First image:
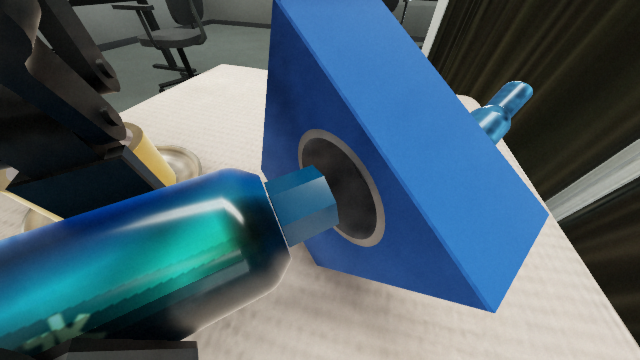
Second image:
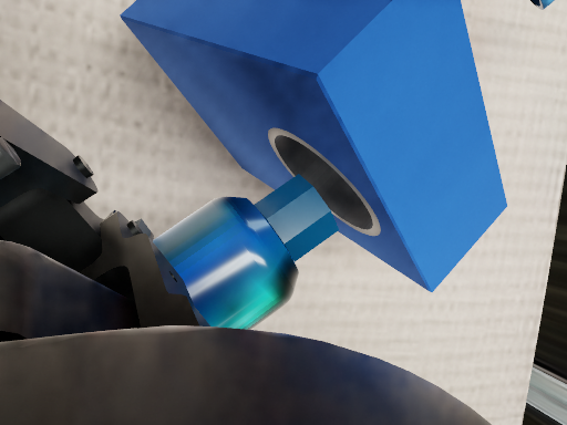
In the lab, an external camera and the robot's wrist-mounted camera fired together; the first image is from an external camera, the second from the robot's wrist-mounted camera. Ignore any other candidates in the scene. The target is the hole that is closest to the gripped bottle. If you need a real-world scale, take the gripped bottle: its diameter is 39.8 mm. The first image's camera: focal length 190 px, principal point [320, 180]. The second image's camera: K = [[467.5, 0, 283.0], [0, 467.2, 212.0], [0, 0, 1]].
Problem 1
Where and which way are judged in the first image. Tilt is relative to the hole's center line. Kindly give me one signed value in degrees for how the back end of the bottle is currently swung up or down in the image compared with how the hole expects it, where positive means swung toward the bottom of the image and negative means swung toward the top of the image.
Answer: -7°

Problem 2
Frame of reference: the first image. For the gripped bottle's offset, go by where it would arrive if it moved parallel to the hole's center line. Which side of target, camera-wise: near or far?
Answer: Near.

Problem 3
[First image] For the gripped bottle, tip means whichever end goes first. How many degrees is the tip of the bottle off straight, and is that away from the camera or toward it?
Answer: 8°, toward the camera

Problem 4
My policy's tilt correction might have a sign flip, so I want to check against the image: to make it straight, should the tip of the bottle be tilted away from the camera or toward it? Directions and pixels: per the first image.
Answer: The tip should be tilted away from the camera.
